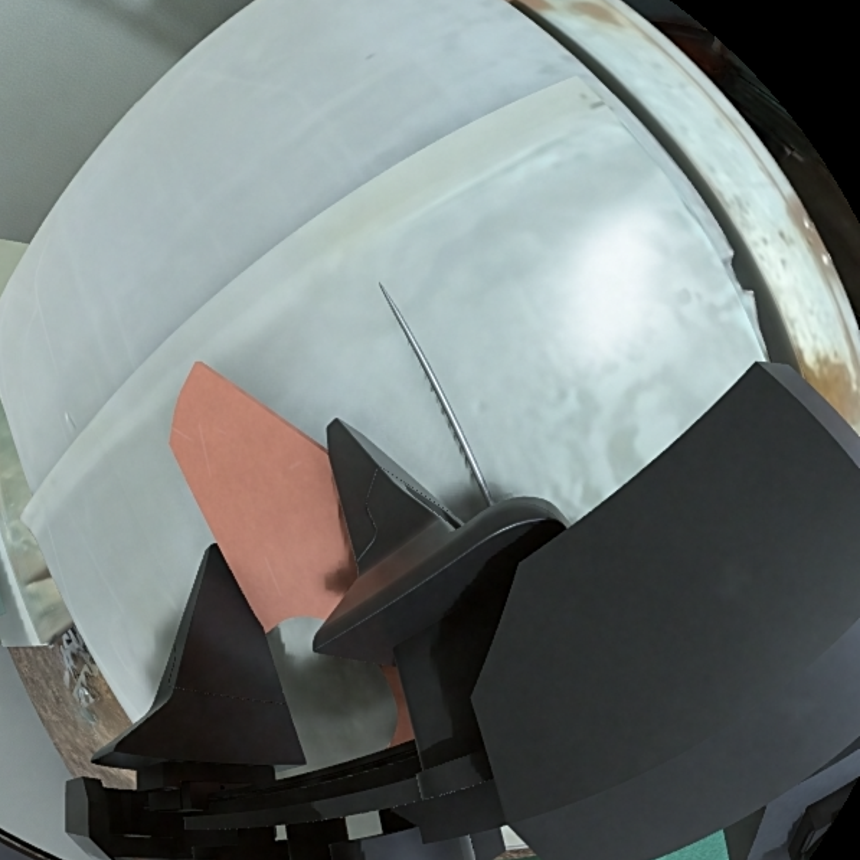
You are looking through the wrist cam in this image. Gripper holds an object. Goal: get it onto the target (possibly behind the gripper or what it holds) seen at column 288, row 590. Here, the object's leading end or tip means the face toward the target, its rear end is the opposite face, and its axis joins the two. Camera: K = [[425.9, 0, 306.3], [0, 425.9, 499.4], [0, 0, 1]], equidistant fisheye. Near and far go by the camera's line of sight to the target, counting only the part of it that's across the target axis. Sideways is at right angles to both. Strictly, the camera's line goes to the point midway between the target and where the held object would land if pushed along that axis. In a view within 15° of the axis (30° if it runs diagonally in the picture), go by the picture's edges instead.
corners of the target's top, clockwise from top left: (25, 517), (577, 76), (811, 654), (170, 776)
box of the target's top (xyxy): [25, 76, 811, 776]
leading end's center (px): (359, 636)
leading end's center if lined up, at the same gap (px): (256, 616)

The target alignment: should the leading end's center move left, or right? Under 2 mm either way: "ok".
left

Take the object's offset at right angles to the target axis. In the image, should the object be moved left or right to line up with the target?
Left
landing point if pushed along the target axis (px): (382, 604)

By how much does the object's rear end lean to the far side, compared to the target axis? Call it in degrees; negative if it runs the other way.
+1.0

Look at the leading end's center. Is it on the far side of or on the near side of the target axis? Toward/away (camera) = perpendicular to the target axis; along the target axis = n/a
near side
